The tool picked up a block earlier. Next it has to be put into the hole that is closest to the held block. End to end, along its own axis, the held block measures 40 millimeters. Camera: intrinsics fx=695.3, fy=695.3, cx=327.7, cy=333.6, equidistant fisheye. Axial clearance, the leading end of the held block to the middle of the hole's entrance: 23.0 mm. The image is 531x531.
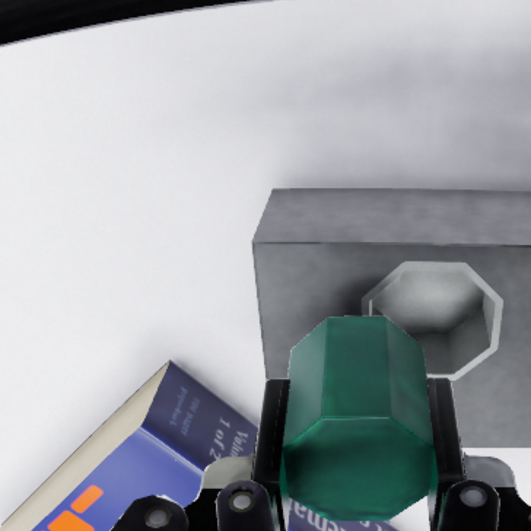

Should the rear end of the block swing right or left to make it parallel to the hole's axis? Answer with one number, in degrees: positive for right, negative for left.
-3.4
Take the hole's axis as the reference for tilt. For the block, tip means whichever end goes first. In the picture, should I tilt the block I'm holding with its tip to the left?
No
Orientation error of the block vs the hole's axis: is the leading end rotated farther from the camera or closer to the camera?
Closer
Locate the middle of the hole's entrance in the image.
[432, 324]
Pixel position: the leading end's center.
[357, 369]
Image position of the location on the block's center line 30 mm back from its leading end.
[358, 444]
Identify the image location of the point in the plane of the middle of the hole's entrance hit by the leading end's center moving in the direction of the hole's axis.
[360, 324]
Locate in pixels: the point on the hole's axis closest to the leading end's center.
[435, 368]
